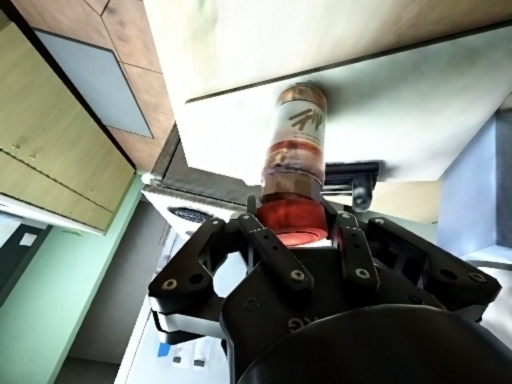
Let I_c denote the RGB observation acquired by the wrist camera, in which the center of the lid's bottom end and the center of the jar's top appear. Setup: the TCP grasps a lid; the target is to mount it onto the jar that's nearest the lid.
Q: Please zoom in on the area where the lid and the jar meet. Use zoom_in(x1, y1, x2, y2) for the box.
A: zoom_in(230, 150, 360, 280)
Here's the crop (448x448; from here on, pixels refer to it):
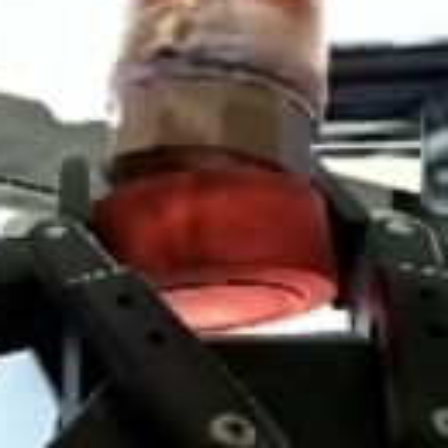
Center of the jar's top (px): (202, 191)
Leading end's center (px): (199, 221)
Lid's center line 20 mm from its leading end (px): (209, 307)
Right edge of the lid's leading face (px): (321, 212)
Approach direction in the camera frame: [0.18, -0.89, 0.42]
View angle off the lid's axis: 68.3 degrees
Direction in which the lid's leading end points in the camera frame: [-0.03, -0.87, 0.48]
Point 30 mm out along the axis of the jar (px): (188, 320)
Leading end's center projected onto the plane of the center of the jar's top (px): (202, 193)
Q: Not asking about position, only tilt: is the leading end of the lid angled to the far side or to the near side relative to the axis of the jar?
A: Far side
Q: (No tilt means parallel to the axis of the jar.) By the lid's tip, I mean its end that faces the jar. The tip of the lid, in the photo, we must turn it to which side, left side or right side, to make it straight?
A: right
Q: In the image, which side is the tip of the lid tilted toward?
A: Left
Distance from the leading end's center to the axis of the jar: 1.3 mm
